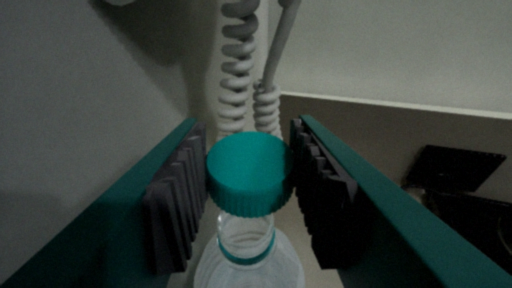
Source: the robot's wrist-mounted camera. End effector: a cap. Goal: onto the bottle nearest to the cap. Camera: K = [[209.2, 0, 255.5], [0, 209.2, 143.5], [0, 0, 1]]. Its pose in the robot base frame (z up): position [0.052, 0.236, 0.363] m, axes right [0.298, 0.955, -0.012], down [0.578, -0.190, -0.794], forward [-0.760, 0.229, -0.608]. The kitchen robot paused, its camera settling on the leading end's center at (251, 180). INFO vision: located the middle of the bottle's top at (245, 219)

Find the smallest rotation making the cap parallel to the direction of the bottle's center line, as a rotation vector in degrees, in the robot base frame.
[0, -1, 0]
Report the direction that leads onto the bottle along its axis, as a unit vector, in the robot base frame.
[0.00, 0.00, -1.00]
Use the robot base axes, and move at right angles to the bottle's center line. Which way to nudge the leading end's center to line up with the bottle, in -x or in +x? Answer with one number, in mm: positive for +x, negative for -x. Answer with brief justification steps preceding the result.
Move right ≈ -3.4 mm, along [0.22, 0.98, 0.00]
Move away from the camera ≈ 5.4 mm, along [-0.98, 0.22, 0.00]
x: -3.4 × 0.22 + 5.4 × -0.98 = -6.0 mm
Answer: -6.0
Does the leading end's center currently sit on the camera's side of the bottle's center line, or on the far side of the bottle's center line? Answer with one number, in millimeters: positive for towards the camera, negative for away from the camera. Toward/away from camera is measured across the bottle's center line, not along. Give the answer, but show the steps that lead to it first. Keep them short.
Leading end at (251, 180), bottle at (245, 219)
Gap along the axis ≈ 33.3 mm
Pushed straight on, it lands at (252, 228)
Its miss has a component of 10.2 px towards the camera
Scale that way ≈ 1.89 px/mm
Offset = 10.2 / 1.89 = 5.4 mm
Answer: 5.4
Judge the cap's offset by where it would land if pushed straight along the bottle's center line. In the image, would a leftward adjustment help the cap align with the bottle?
Yes
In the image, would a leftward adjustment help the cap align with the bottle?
Yes
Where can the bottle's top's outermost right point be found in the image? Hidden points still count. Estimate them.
(273, 216)
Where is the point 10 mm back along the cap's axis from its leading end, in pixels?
(250, 160)
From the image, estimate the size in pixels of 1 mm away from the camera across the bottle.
1.8
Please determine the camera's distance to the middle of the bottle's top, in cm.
10.9 cm
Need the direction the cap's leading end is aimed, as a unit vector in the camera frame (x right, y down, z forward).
[0.00, 0.78, 0.62]
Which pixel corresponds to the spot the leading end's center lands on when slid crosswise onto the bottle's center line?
(241, 170)
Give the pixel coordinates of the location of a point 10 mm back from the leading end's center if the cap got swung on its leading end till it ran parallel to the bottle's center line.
(250, 160)
